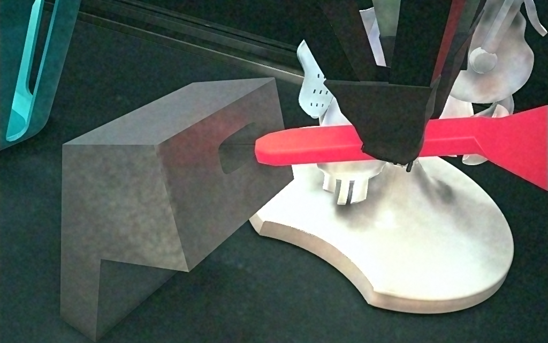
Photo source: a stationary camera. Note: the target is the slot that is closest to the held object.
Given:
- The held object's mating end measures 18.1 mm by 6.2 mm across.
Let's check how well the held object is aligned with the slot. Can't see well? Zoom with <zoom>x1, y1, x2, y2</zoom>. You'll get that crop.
<zoom>160, 0, 400, 240</zoom>
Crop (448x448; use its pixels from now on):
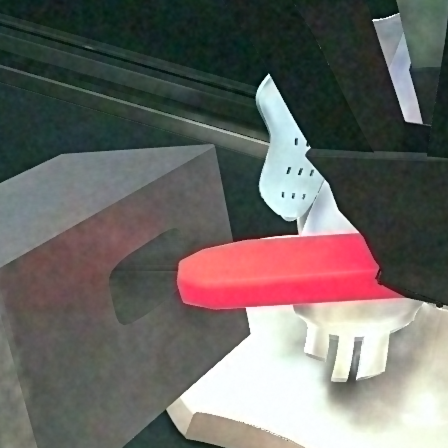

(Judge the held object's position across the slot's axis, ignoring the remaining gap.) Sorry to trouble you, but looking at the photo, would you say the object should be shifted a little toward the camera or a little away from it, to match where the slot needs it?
toward
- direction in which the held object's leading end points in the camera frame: [-0.85, 0.00, 0.53]
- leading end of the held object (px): (186,274)

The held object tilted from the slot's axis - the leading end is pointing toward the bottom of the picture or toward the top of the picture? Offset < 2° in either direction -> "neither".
neither
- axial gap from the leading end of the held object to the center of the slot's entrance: 2 mm
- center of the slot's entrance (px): (151,275)
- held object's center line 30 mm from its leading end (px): (345,270)
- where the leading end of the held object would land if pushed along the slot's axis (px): (176,274)
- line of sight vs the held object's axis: 57°

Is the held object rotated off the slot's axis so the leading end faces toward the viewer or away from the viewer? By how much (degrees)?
0°
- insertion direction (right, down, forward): [-0.85, -0.03, 0.52]

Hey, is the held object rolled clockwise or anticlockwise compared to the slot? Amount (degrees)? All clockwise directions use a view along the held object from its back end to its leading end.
anticlockwise, 5°

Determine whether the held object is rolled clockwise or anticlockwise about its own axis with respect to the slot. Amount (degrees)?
anticlockwise, 5°
